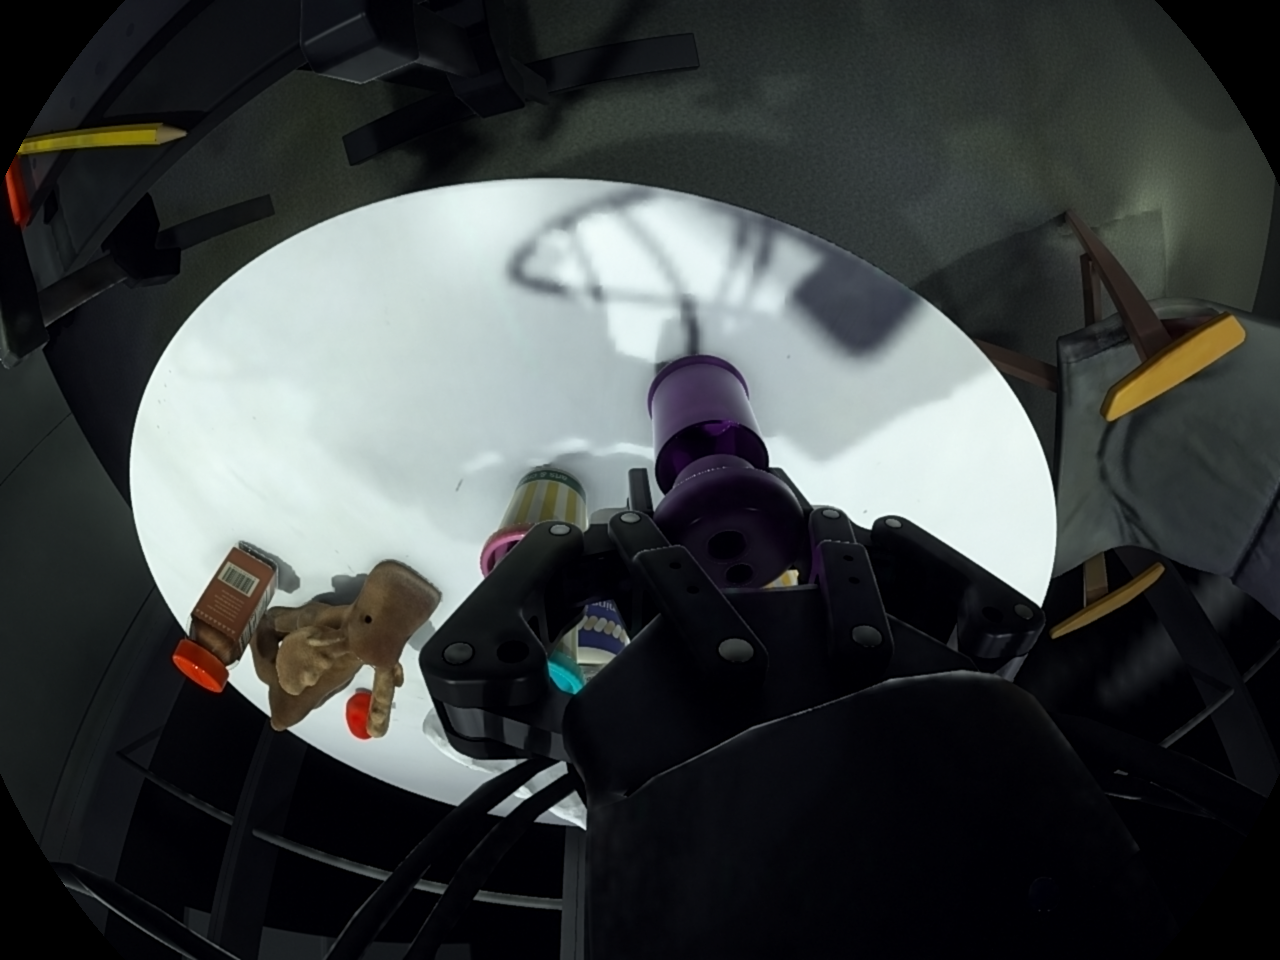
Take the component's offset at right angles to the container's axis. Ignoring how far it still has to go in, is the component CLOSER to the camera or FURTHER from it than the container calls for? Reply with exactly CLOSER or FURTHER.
CLOSER
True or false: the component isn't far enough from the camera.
True
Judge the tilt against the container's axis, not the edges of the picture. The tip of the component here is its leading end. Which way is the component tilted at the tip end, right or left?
Left
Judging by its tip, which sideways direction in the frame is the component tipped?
Left
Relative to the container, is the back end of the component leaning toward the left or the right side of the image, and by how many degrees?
Toward the right side, 2 degrees
